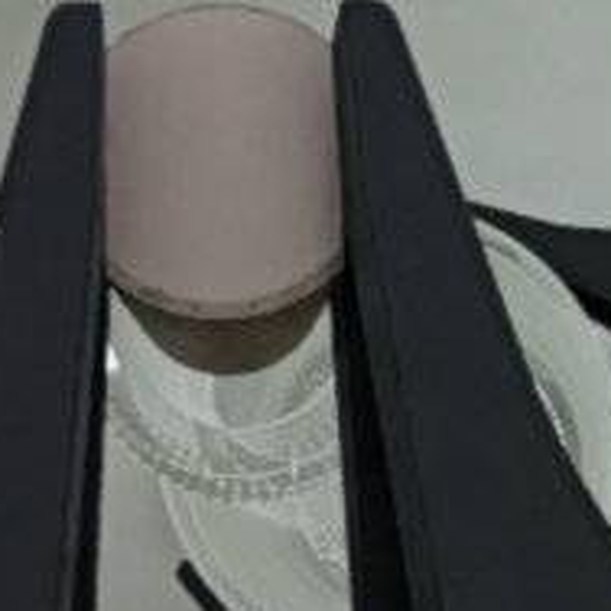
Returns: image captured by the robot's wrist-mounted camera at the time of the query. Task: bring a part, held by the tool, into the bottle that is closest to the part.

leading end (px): [228, 279]
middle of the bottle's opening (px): [232, 305]
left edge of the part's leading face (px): [128, 278]
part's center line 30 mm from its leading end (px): [221, 166]
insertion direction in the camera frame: [0.16, 0.31, 0.94]
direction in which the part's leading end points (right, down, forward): [0.01, 0.42, 0.91]
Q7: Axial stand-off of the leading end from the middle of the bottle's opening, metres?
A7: Hard to tell when looking along the axis: probably 0.0000 to 0.0110 m. A side view would settle it.
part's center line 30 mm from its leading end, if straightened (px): [156, 216]
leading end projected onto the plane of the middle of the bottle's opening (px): [232, 283]
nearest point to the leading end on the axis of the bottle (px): [228, 302]
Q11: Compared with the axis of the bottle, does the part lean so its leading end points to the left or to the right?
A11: left
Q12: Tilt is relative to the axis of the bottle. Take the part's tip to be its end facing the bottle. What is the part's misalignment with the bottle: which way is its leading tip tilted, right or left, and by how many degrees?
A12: Left, 9 degrees
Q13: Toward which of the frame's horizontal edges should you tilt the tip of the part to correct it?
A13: Toward the top edge
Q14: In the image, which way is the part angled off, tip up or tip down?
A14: Tip down
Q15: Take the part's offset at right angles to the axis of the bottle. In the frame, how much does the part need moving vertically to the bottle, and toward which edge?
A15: 1.9 mm, toward the bottom edge
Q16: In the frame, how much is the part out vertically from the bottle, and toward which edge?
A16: 1.9 mm, toward the top edge
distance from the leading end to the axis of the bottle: 0.0019 m
